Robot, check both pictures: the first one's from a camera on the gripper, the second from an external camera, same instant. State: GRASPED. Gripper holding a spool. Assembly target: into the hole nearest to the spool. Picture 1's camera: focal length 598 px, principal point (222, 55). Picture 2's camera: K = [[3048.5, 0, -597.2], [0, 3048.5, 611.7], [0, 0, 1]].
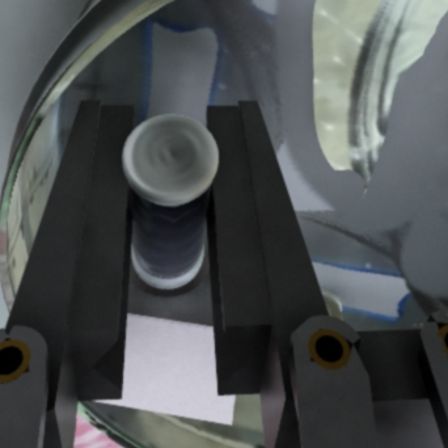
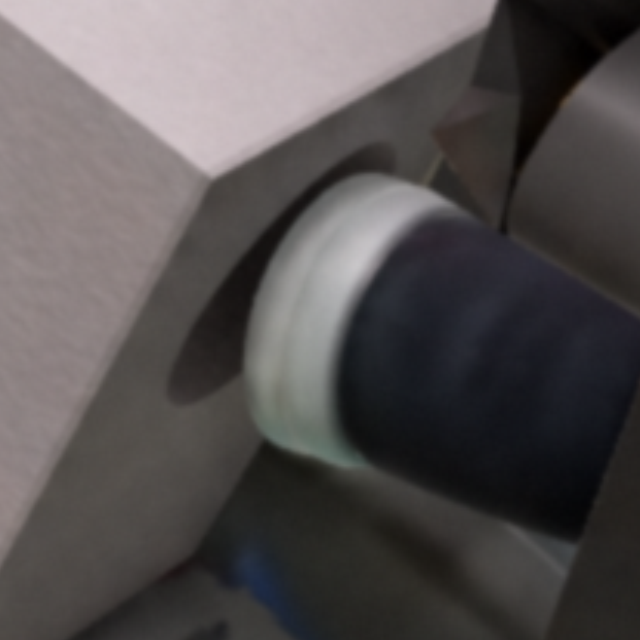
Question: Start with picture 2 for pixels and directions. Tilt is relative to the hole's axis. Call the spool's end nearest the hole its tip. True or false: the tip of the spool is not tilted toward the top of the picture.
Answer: True
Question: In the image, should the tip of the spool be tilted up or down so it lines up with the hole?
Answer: up
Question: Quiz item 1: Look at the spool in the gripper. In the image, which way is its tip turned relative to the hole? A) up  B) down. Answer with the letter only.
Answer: B
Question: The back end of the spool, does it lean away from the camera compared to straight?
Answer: No
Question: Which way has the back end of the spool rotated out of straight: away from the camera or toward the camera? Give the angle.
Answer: Toward the camera, 20°
